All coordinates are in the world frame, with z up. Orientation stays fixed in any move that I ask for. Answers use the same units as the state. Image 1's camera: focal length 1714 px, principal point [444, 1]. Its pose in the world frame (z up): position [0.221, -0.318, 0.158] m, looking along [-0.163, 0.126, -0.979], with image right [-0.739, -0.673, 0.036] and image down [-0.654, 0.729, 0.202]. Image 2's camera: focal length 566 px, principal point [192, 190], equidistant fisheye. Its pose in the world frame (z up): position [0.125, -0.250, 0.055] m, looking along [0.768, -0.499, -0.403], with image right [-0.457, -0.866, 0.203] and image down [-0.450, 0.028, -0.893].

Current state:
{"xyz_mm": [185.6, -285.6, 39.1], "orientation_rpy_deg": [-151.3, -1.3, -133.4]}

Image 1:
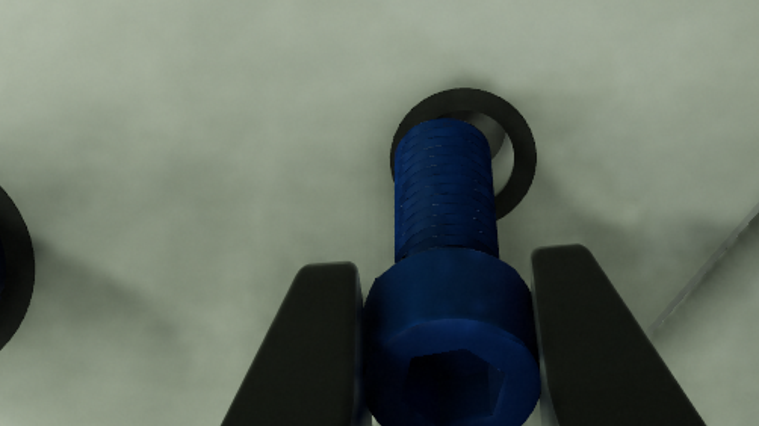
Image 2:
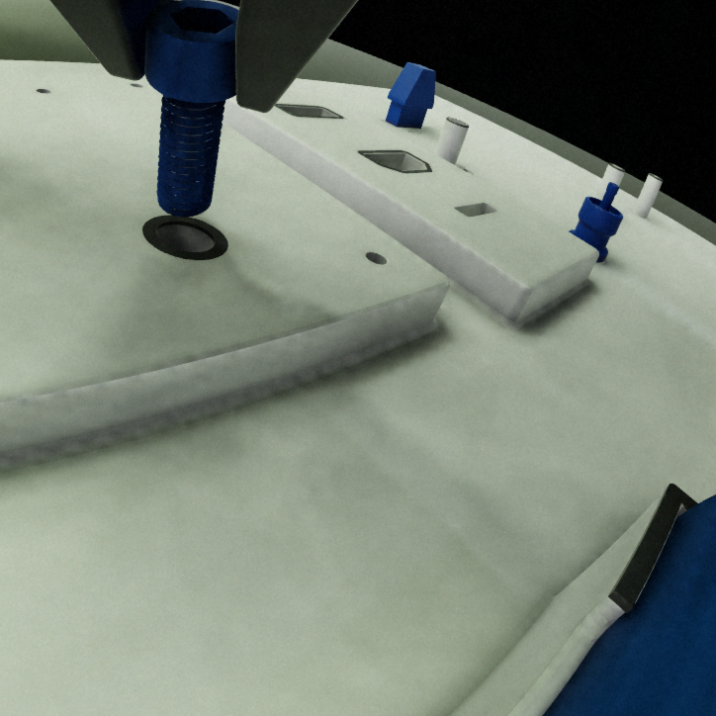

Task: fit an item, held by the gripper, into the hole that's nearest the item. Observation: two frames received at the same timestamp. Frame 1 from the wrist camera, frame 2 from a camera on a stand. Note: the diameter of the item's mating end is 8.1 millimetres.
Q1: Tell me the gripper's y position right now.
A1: -285.6 mm
